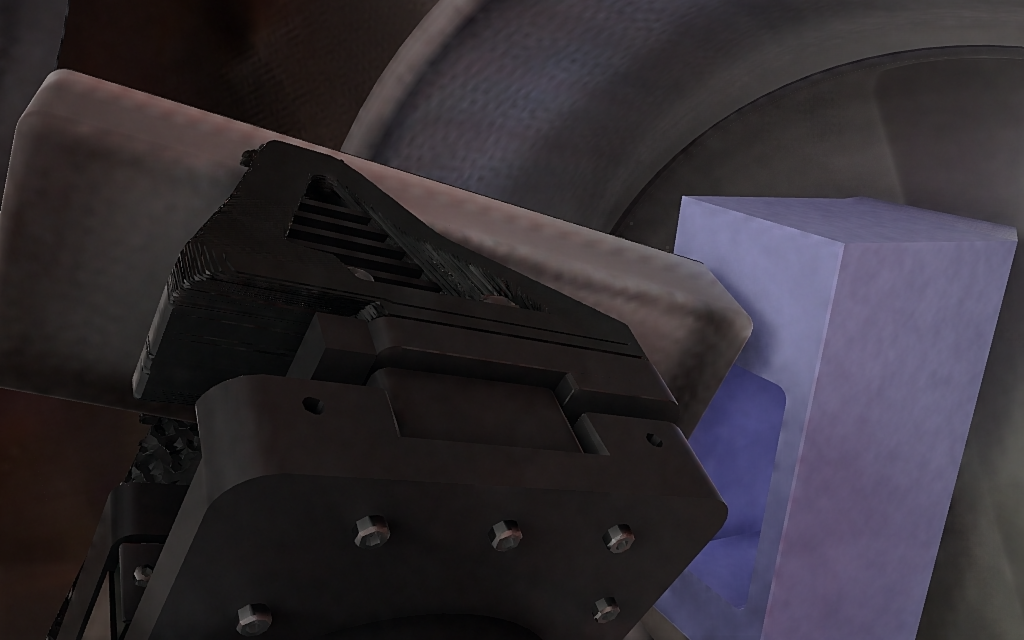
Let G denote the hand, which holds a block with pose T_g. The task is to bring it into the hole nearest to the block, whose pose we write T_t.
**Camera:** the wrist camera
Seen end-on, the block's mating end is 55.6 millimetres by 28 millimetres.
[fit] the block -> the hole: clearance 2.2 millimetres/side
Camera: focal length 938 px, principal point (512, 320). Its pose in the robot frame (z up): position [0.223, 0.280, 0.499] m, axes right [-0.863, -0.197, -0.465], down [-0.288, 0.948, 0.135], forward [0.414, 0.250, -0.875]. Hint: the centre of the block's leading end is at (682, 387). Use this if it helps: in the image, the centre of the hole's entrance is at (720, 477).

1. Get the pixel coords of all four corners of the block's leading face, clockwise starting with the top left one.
(711, 268), (761, 325), (653, 507), (617, 438)
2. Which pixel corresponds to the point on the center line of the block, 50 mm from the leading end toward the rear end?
(498, 343)
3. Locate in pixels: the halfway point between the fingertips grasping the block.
(251, 271)
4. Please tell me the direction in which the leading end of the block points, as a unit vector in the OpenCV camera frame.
[0.90, 0.23, 0.38]
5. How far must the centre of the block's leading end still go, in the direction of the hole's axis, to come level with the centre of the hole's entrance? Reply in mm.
12.9 mm
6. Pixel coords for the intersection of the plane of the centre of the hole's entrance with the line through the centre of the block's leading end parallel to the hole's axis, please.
(722, 383)
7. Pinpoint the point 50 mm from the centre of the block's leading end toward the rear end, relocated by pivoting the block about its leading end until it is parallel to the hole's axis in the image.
(503, 406)
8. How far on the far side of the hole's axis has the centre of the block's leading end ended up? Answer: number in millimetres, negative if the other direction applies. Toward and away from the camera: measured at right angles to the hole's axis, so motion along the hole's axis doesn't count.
-6.7
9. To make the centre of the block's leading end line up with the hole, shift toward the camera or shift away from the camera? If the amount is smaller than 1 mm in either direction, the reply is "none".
away
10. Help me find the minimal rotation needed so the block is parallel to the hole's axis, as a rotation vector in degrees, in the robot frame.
[-11, -11, 8]
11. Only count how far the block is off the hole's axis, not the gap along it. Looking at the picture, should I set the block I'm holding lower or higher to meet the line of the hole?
lower
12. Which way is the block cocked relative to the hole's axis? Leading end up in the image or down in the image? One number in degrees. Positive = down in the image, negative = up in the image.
17
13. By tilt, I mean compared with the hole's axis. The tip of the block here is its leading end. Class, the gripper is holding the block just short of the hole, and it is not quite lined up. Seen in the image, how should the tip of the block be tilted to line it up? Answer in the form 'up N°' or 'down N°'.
up 17°
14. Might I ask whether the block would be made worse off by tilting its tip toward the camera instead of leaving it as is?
Yes
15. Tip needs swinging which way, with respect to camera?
Away from the camera.
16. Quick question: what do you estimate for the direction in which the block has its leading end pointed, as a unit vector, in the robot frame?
[-0.68, 0.13, -0.72]
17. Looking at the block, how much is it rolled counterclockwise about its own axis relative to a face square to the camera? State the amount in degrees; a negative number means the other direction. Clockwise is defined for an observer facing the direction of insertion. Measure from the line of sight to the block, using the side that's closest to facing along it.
-28
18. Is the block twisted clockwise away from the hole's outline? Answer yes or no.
Yes
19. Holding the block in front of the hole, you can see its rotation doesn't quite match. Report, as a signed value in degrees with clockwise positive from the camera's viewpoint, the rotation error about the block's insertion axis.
+15 degrees
